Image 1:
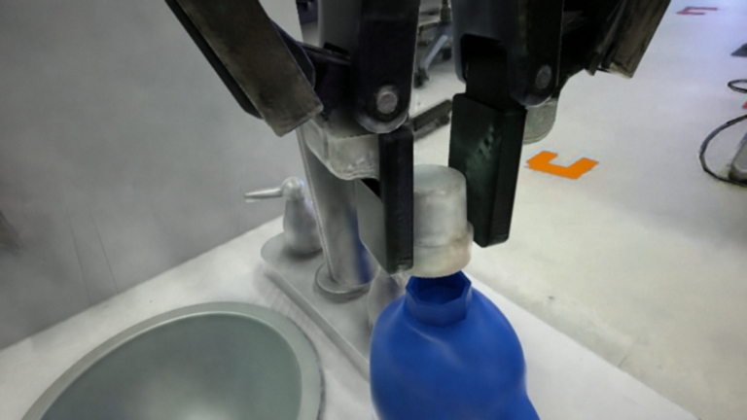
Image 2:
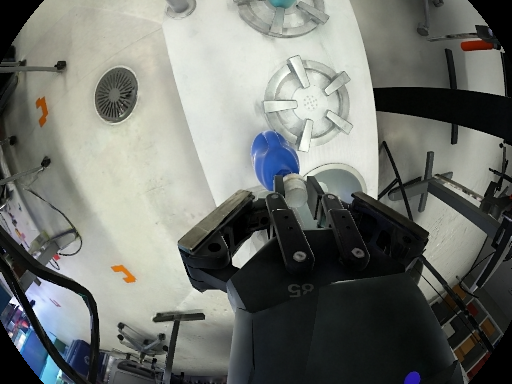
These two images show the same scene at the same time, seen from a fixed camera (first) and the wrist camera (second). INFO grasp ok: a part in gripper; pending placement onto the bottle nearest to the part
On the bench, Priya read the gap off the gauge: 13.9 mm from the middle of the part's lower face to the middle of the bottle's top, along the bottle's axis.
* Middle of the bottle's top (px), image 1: (437, 284)
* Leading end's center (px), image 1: (426, 253)
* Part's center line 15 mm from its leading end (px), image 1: (428, 206)
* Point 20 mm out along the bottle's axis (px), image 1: (434, 231)
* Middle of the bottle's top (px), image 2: (286, 181)
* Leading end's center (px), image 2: (292, 185)
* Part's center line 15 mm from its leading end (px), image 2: (295, 193)
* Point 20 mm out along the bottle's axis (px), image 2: (291, 189)
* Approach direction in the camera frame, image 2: [-0.09, -0.41, 0.91]
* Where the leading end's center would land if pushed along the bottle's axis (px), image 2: (289, 180)
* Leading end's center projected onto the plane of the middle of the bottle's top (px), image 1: (430, 289)

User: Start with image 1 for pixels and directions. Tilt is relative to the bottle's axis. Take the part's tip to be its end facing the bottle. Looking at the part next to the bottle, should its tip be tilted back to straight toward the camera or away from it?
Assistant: Its tip should be tilted back away from the camera.

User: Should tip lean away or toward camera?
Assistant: away

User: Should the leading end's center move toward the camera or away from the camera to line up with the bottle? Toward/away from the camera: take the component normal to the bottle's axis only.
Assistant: Away

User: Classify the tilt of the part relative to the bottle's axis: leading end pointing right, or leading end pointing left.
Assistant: Left

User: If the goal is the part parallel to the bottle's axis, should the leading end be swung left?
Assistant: No
